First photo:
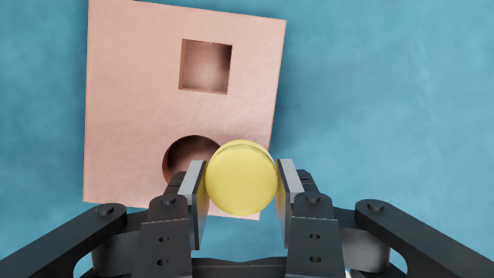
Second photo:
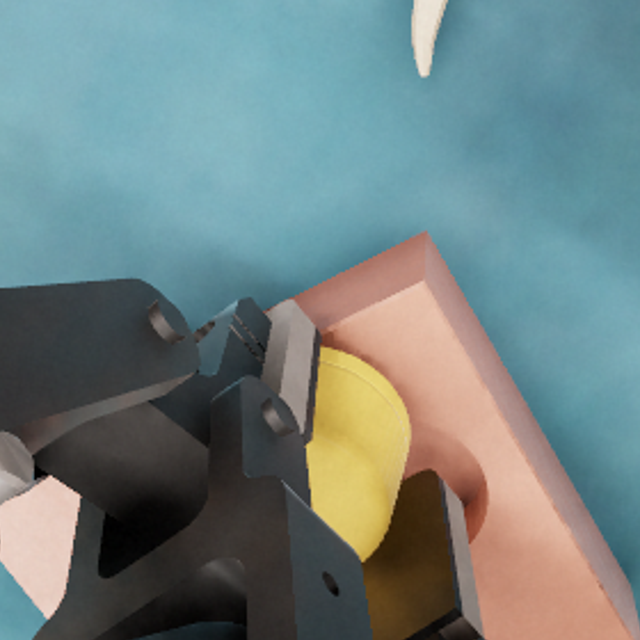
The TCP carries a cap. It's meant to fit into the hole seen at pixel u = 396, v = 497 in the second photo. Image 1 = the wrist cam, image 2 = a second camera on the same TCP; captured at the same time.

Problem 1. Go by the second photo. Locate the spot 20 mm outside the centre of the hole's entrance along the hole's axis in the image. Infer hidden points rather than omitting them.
[391, 570]
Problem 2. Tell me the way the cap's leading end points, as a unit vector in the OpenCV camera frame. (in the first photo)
[-0.01, -0.07, 1.00]
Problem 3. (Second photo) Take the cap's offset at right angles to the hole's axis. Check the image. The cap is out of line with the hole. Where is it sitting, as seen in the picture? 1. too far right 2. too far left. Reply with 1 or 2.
2
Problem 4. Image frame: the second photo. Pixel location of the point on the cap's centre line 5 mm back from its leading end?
[310, 444]
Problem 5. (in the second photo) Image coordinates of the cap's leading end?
[317, 426]
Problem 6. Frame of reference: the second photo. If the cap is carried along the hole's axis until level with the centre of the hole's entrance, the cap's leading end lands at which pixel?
[321, 404]
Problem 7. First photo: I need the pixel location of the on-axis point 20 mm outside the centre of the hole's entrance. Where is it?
[189, 181]
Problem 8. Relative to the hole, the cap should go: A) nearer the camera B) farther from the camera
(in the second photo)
B
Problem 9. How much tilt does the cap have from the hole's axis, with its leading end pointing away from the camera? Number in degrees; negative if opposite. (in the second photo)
-5
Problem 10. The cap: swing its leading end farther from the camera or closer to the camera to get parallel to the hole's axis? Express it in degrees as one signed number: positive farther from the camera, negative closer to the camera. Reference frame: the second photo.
5
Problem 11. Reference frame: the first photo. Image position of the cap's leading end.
[241, 172]
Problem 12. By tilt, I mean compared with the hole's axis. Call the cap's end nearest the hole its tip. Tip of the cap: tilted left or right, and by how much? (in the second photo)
Right by 5°
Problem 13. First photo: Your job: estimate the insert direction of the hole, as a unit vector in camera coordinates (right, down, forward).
[-0.02, -0.20, 0.98]
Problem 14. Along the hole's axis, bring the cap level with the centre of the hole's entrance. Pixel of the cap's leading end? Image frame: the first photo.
[241, 168]
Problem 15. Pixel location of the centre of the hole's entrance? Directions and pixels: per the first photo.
[195, 167]
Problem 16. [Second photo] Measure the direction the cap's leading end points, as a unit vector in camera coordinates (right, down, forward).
[0.17, -0.46, 0.87]
